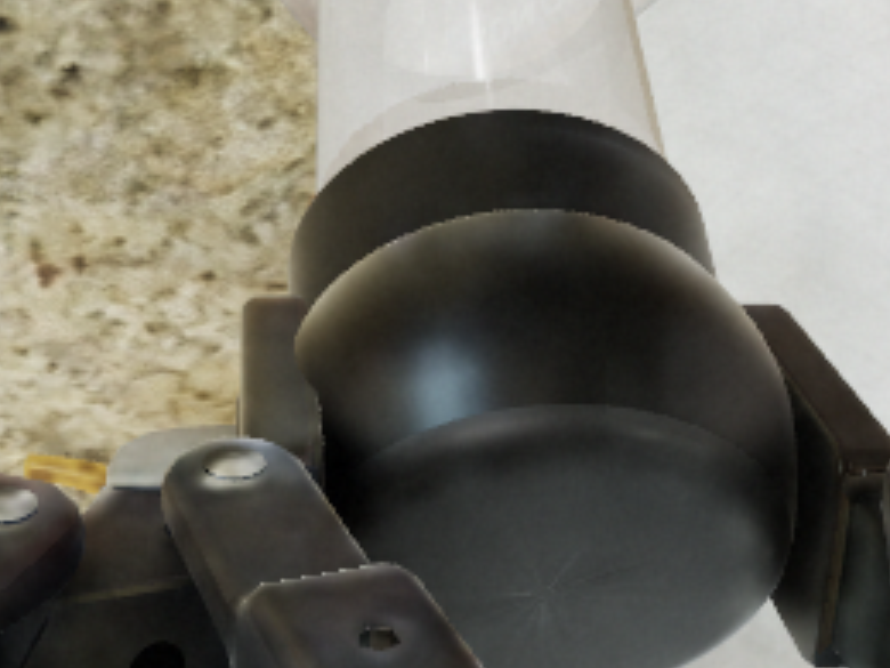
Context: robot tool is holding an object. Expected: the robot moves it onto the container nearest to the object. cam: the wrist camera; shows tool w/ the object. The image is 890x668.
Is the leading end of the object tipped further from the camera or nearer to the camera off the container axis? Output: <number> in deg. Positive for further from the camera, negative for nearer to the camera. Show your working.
If it were straight, the object would be seen about 49° from end-on
It's seen about 45° from end-on
Its back end leans 49 - 45 = 4° nearer to the camera, so its leading end points further from the camera
Final answer: 4

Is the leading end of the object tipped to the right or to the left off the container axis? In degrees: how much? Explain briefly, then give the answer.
Leading end at (494, 269)
30 mm back along its center line: (526, 478)
If it were straight, that would be at (517, 491)
The difference has a component of 10.2 px to the right
At about 10.02 px/mm, that's 10.2 / 10.02 = 1.0 mm
Its back end leans asin(1.0 / 30) = 2° that way, so its leading end points to the left
Final answer: Left, 2°
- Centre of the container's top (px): (492, 208)
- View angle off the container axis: 47°
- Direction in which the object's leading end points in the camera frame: [0.01, -0.65, 0.76]
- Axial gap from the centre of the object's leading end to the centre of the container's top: 9.8 mm
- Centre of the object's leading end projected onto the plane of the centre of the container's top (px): (488, 207)
